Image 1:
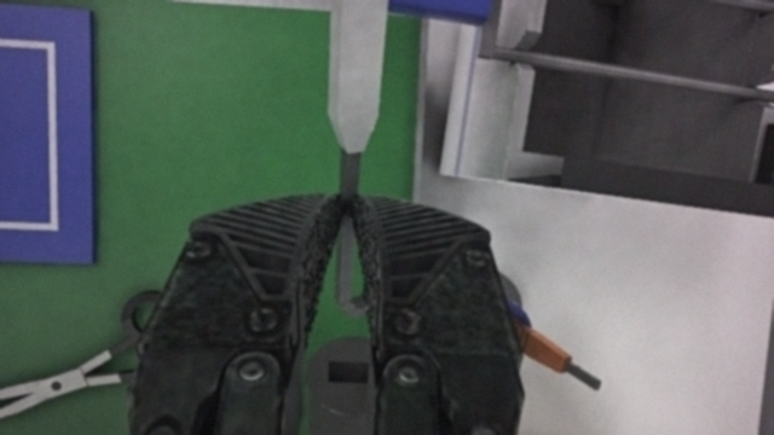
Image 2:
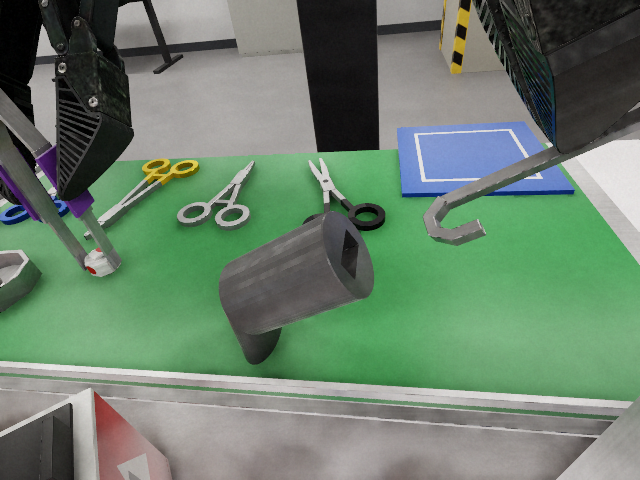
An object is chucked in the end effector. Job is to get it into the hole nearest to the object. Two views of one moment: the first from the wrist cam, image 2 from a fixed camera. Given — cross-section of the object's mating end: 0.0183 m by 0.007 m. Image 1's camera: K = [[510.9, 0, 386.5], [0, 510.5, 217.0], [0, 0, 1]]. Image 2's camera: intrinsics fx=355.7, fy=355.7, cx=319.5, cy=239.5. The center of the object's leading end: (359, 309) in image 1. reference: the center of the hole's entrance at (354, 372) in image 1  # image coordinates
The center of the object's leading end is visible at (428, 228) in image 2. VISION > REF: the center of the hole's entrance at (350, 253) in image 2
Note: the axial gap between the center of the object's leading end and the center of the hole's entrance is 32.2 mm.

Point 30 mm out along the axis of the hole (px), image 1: (358, 321)
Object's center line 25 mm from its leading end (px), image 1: (363, 258)
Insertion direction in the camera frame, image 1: [-0.10, 0.80, 0.59]
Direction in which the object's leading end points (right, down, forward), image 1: [-0.09, 0.80, 0.59]
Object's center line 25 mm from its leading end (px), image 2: (498, 200)
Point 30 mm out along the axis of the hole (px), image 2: (418, 224)
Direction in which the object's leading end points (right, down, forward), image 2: [-0.79, 0.37, 0.48]
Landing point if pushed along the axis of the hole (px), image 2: (355, 258)
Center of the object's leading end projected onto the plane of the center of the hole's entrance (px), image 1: (354, 364)
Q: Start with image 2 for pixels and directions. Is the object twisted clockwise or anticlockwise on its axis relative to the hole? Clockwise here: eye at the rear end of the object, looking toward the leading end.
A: Anticlockwise
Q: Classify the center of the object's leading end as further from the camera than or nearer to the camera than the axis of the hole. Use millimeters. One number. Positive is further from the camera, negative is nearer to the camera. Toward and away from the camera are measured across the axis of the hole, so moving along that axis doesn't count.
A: 2
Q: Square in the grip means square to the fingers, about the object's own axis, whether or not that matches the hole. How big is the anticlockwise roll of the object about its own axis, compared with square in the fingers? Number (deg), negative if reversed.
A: 26
